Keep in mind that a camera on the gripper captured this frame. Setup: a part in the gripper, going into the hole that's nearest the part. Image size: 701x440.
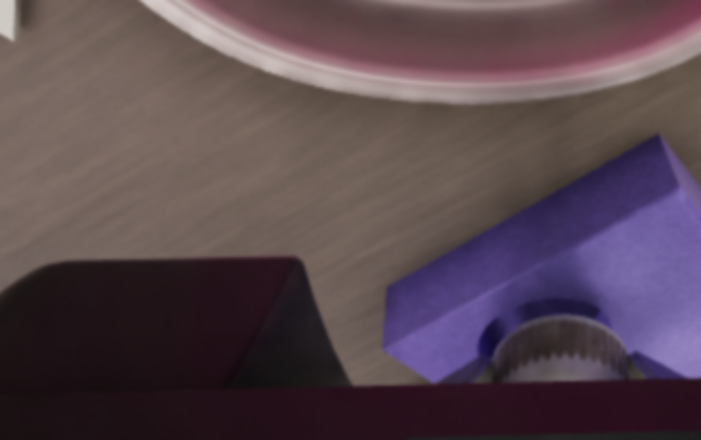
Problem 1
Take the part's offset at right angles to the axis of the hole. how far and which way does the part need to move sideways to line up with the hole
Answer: 2.5 mm left
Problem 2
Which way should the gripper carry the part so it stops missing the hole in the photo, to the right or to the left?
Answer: It should carry it to the left.
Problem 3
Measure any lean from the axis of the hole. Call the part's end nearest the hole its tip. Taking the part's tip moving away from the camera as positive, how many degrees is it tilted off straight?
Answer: 9.7°
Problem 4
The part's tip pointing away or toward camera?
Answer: away
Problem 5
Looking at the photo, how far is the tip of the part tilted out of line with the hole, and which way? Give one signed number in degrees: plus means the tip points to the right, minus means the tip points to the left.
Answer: 5.6°
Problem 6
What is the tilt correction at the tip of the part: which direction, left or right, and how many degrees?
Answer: Left, 5.6°
